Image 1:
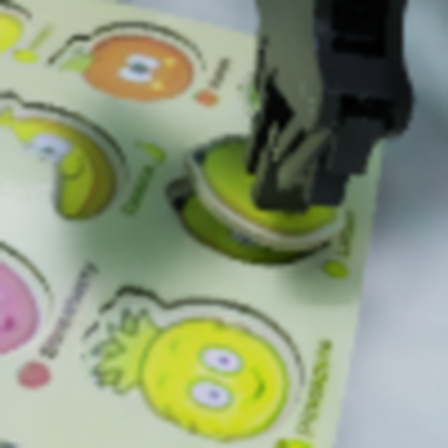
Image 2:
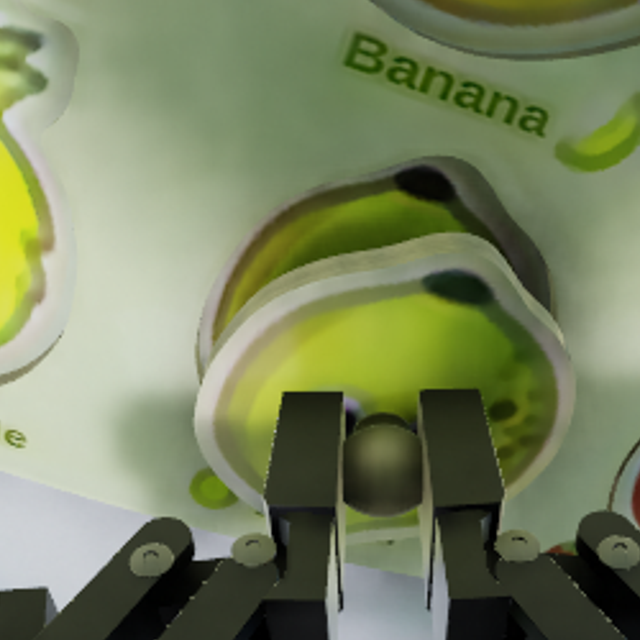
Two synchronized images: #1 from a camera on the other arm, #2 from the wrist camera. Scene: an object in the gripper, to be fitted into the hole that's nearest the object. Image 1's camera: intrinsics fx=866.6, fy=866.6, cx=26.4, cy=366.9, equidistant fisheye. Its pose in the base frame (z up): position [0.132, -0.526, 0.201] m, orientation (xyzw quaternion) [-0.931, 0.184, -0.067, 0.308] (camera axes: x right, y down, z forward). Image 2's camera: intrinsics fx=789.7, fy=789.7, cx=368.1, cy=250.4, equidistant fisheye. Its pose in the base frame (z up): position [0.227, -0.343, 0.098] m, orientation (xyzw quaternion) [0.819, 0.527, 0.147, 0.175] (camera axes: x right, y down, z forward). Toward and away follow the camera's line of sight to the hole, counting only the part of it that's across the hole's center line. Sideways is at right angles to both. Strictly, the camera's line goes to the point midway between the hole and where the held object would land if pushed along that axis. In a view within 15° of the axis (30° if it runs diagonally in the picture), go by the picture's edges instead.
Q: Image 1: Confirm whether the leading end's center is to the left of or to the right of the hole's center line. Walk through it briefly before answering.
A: Leading end at [264, 193], hole at [250, 211]
Gap along the axis ≈ 8.1 mm
Pushed straight in, it lands at [259, 211]
Its miss has a component of 9.0 px to the right
Scale that way ≈ 2.94 px/mm
Offset = 9.0 / 2.94 = 3.1 mm
Answer: Right
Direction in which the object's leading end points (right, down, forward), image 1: [-0.17, 0.55, 0.82]
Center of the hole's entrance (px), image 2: [379, 353]
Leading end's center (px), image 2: [383, 408]
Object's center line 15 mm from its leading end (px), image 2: [386, 499]
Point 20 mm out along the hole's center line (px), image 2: [391, 447]
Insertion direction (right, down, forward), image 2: [-0.06, -0.44, 0.90]
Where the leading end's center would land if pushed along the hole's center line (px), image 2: [379, 373]
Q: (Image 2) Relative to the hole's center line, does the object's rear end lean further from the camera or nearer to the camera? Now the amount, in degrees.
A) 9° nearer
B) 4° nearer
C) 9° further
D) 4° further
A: C
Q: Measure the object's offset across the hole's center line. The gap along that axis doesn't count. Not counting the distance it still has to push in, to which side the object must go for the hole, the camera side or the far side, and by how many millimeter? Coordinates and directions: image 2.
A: To the camera side, 3.2 mm.
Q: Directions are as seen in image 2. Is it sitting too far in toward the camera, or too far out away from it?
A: Too far out away from it
